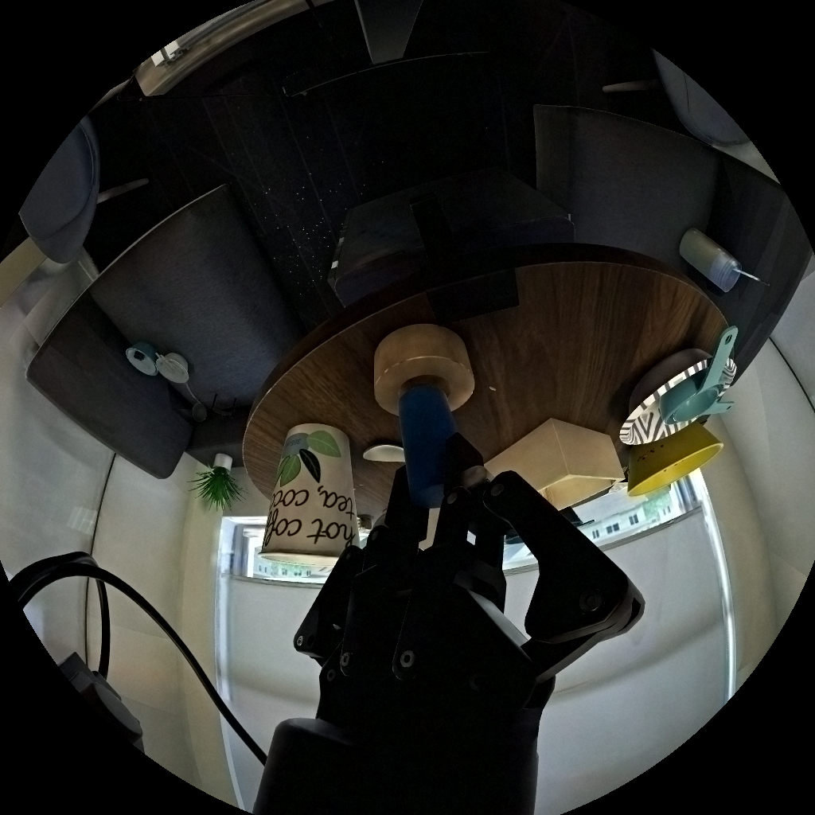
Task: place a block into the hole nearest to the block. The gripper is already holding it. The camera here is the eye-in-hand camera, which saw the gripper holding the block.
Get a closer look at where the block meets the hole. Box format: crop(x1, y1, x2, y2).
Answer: crop(300, 300, 520, 520)
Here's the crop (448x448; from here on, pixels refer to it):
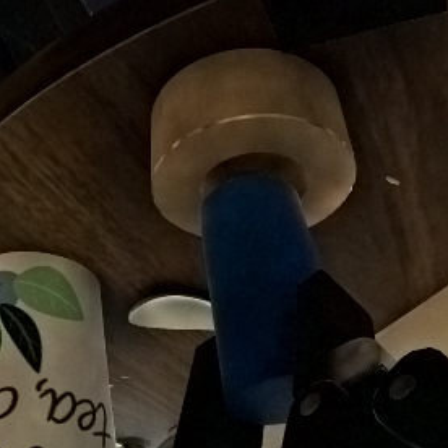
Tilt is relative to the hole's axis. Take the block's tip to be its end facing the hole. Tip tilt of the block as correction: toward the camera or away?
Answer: As correction, the tip should be tilted 6° toward the camera.
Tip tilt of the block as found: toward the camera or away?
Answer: As found, the tip is tilted 6° away from the camera.
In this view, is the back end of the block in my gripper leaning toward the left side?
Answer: No
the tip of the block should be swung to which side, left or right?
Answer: right
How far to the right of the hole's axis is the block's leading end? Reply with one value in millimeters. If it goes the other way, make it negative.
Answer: -2.2
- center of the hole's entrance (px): (254, 187)
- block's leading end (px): (249, 210)
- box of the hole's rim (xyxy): [200, 152, 308, 218]
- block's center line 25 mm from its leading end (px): (264, 281)
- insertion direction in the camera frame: [-0.06, -0.82, 0.56]
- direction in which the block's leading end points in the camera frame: [-0.12, -0.75, 0.65]
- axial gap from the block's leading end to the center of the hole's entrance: 8.1 mm
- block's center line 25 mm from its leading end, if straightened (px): (258, 287)
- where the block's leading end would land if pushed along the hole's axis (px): (247, 188)
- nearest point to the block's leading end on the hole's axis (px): (257, 210)
